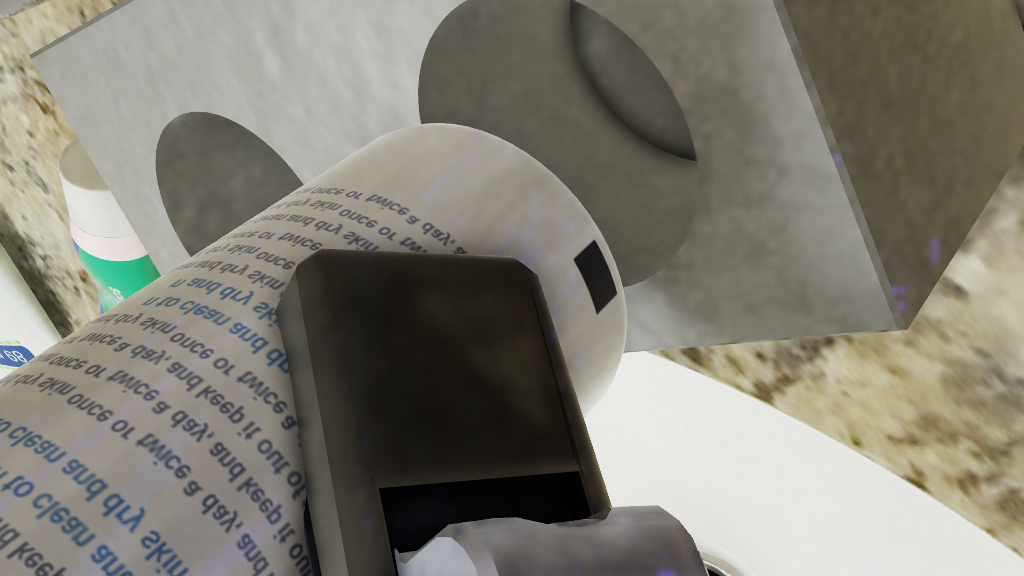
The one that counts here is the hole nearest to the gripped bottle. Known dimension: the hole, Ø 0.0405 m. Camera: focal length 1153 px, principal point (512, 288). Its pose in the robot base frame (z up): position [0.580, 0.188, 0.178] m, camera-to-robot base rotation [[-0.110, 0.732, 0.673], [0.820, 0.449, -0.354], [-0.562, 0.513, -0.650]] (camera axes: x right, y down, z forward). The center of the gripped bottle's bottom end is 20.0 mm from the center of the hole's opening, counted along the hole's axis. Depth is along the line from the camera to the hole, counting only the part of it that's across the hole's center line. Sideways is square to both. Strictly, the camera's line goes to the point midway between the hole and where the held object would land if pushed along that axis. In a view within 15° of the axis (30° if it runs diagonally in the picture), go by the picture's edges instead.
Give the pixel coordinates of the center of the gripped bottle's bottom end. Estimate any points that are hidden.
(489, 269)
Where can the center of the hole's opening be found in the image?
(549, 148)
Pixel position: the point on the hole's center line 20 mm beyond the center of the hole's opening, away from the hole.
(451, 226)
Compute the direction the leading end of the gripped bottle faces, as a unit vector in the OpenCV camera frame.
[0.54, -0.48, 0.69]
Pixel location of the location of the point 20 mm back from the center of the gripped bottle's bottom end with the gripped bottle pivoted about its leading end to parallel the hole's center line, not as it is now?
(375, 369)
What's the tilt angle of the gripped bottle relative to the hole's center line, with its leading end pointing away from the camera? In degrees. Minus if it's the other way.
+3.2
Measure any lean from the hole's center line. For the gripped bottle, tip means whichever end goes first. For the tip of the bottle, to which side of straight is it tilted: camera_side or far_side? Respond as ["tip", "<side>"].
["tip", "far_side"]
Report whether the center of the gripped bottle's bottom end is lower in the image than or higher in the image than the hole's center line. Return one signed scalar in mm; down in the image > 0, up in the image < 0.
+6.4
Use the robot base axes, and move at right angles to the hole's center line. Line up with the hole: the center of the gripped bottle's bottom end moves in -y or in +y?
-y
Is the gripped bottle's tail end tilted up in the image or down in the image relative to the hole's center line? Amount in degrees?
0.4 degrees up
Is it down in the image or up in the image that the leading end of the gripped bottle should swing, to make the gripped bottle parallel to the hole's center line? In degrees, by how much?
0.4 degrees up
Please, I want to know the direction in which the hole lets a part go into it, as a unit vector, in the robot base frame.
[0.00, 0.00, -1.00]
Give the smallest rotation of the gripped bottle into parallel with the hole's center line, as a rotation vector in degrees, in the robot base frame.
[1, 3, 0]
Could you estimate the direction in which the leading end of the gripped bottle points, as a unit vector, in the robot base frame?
[0.05, -0.02, -1.00]
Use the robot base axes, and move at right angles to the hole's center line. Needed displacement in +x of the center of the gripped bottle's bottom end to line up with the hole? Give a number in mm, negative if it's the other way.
-3.1
